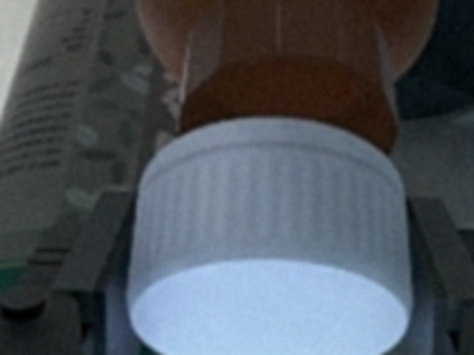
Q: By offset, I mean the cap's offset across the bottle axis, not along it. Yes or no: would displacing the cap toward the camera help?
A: Yes

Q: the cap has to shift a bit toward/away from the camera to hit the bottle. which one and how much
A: toward, 5.5 mm

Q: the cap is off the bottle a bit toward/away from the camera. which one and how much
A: away, 5.5 mm

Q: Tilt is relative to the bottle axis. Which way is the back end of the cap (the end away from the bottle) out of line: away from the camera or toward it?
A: Away from the camera

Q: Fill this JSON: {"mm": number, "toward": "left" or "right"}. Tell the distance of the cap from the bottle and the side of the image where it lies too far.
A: {"mm": 2.2, "toward": "left"}

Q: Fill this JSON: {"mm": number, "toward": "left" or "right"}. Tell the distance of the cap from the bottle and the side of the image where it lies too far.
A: {"mm": 2.2, "toward": "left"}
